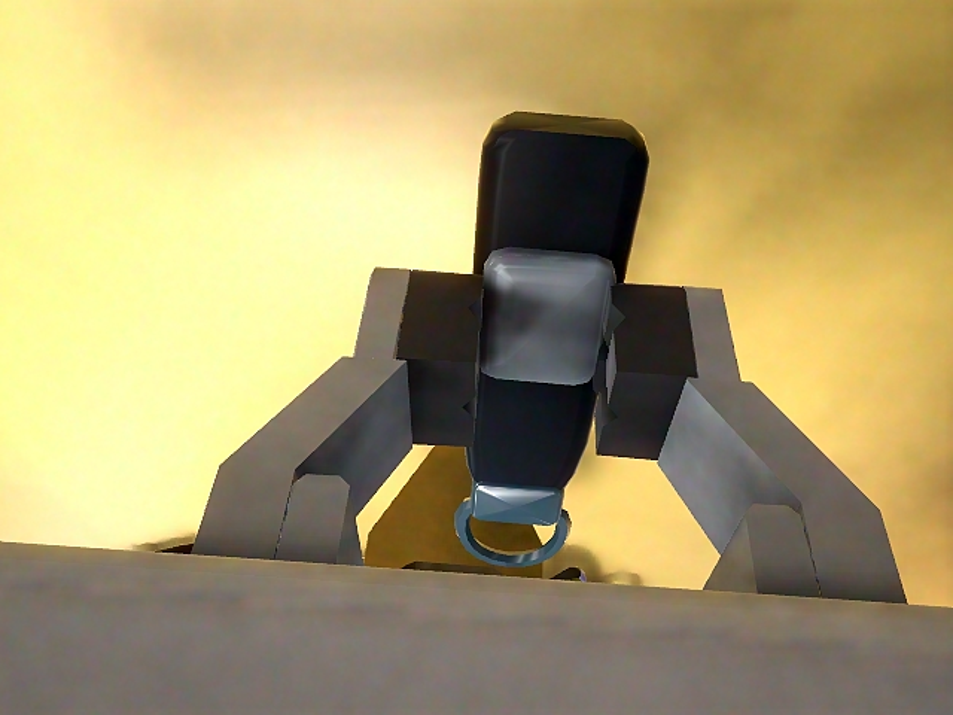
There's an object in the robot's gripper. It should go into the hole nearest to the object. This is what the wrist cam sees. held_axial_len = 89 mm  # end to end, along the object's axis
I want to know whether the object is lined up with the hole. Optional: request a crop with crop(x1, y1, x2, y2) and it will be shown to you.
crop(220, 200, 670, 650)
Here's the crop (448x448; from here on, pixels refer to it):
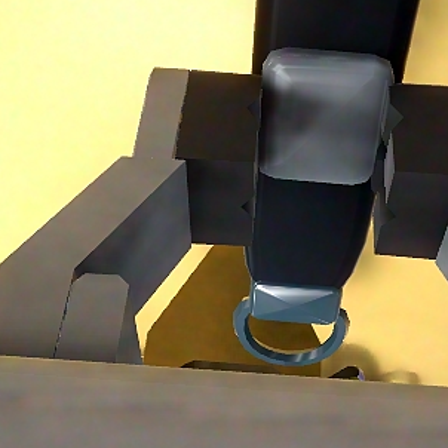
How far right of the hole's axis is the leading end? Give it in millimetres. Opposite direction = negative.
10.2
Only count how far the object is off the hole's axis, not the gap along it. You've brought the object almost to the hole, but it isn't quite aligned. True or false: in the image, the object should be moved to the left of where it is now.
True
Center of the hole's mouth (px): (230, 381)
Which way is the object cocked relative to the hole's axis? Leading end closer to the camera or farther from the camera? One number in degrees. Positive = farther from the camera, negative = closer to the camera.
-1
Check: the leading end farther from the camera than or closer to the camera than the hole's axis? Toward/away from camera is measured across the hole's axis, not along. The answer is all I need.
Farther
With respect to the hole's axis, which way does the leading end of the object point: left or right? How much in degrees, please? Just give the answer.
0 degrees
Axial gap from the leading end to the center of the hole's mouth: 6.2 mm
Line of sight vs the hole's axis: 31 degrees
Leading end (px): (285, 362)
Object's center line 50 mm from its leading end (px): (312, 172)
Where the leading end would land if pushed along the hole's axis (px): (283, 380)
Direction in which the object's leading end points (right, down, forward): [-0.05, 0.74, 0.67]
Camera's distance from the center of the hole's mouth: 16.3 cm
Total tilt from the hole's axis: 1 degree
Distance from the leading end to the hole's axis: 10.3 mm
